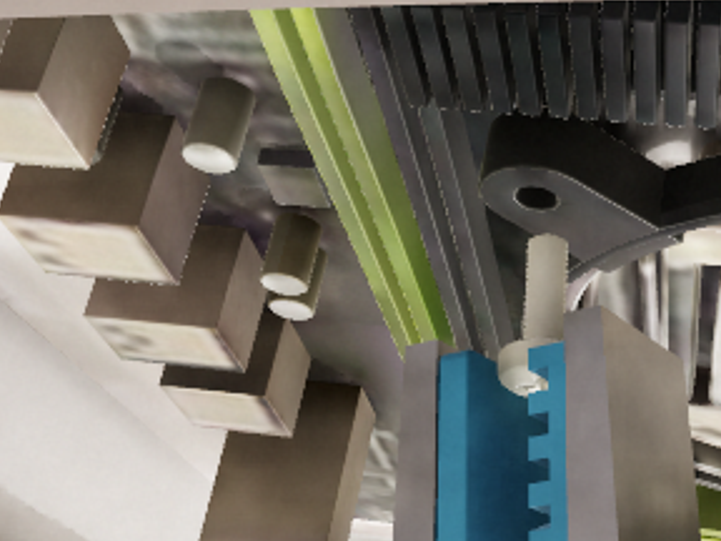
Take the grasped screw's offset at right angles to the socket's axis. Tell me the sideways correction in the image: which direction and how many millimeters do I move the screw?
Left, 1.8 mm
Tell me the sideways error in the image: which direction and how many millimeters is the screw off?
Right, 1.8 mm
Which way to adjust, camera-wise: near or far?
Far.
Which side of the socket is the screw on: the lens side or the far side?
the lens side
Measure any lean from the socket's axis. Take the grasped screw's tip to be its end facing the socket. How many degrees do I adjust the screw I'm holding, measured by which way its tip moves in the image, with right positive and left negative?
6°
